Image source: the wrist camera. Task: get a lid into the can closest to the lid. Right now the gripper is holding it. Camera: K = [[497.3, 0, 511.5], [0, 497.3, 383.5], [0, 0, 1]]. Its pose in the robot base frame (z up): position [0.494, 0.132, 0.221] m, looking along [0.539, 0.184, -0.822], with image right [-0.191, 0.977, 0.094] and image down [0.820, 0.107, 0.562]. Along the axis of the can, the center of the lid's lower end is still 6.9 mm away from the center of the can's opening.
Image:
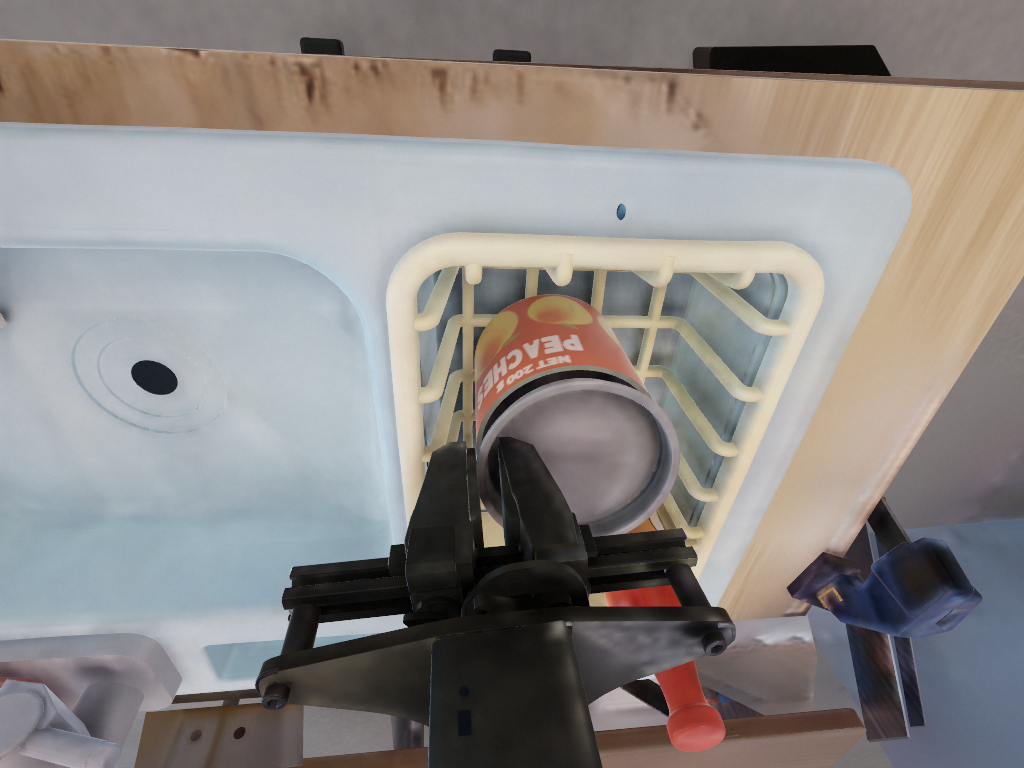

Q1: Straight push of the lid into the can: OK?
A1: Not yet. Swing the lid's tail end 7 deg farther from the camera, pivoting on its leading end. Then push it straight in.

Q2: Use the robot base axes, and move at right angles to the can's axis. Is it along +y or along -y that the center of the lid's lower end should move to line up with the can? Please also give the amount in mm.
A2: -y, 0.5 mm

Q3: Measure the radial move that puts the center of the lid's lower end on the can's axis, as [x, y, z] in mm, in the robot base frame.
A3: [0.1, -0.5, 0.0]

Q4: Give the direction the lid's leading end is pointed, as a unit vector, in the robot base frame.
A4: [0.11, 0.04, -0.99]
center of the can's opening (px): (568, 443)
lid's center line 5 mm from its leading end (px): (576, 465)
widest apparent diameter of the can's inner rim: 175 px
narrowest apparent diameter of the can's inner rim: 130 px
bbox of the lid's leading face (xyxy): [485, 378, 661, 523]
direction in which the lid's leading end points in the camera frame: [-0.07, -0.47, 0.88]
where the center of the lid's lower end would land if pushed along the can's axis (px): (570, 443)
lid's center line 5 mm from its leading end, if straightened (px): (576, 467)
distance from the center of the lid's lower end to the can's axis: 0.5 mm
